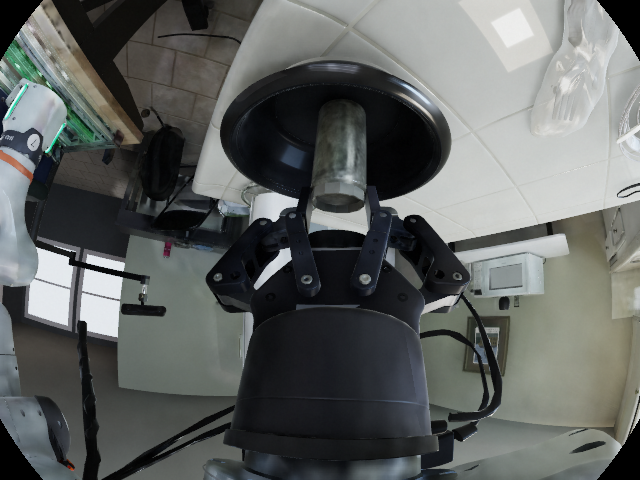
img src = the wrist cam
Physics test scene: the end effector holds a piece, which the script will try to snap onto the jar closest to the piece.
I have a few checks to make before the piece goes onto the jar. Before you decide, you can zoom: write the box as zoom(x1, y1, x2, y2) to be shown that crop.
zoom(270, 170, 390, 290)
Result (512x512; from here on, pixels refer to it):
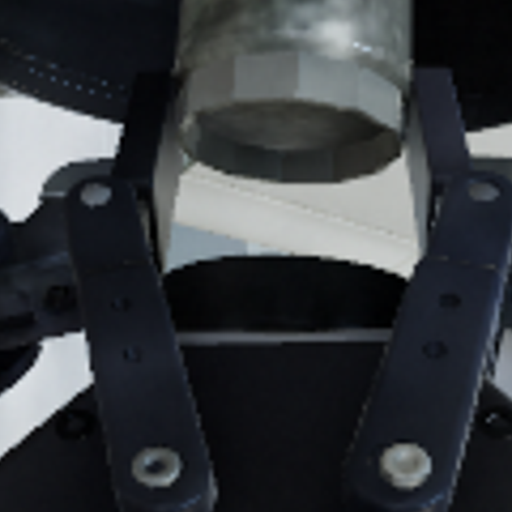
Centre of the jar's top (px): (288,145)
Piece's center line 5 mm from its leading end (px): (290,327)
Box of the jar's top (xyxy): [175, 97, 402, 185]
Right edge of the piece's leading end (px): (428,304)
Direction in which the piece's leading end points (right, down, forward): [0.07, -0.96, 0.28]
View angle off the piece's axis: 73°
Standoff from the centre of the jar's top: 2.57 cm
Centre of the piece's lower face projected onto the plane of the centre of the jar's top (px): (300,150)

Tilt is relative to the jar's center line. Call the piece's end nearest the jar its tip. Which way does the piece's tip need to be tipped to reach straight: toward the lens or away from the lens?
Toward the lens, by 2°.

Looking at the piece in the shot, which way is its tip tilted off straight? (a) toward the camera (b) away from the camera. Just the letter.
b

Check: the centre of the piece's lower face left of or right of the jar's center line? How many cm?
Right, 0.20 cm

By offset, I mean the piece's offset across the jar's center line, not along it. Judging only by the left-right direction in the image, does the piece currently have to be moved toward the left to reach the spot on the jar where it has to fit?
Yes
